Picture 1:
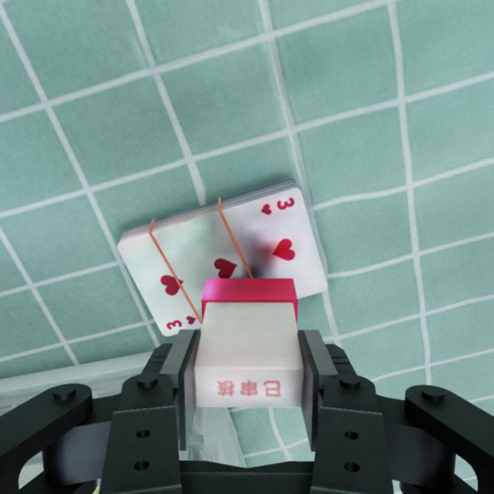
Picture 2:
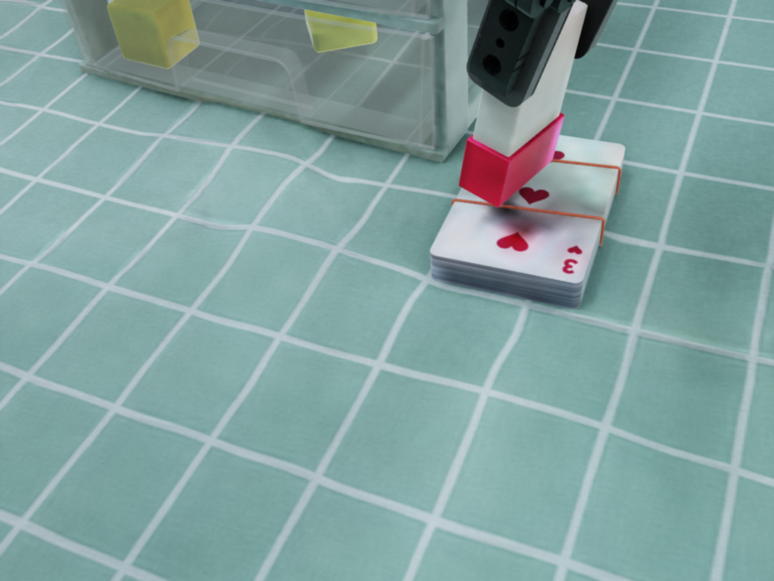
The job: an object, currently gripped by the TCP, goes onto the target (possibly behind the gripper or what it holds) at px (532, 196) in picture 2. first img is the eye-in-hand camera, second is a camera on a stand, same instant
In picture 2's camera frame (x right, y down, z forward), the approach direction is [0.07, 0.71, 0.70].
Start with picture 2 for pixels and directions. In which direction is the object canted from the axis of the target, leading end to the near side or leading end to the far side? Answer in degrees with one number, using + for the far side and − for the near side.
1

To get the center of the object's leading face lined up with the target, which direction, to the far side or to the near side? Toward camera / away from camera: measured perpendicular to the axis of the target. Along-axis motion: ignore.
Far side

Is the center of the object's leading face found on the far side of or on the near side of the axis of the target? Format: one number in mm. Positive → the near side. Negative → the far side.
5.4

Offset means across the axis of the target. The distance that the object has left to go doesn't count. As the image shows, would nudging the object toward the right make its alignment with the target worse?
No

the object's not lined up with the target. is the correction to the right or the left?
to the right

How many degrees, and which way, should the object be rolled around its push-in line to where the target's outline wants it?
18° counterclockwise.

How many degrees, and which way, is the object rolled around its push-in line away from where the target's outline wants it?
18° clockwise.

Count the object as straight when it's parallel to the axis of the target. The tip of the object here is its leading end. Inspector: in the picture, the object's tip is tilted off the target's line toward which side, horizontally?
Left

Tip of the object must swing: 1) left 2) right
2
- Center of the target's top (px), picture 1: (226, 268)
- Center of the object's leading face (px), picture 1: (249, 296)
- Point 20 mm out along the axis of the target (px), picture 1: (227, 292)
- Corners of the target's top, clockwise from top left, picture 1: (113, 242), (299, 182), (329, 291), (164, 340)
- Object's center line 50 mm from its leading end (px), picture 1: (249, 362)
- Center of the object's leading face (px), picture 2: (506, 173)
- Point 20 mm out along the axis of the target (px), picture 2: (535, 153)
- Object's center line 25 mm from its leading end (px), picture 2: (519, 116)
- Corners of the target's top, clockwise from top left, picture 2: (490, 124), (628, 144), (585, 285), (425, 253)
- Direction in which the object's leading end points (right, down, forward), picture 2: [-0.08, 0.68, 0.73]
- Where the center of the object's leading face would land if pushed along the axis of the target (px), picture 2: (505, 204)
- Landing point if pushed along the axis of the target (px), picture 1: (247, 278)
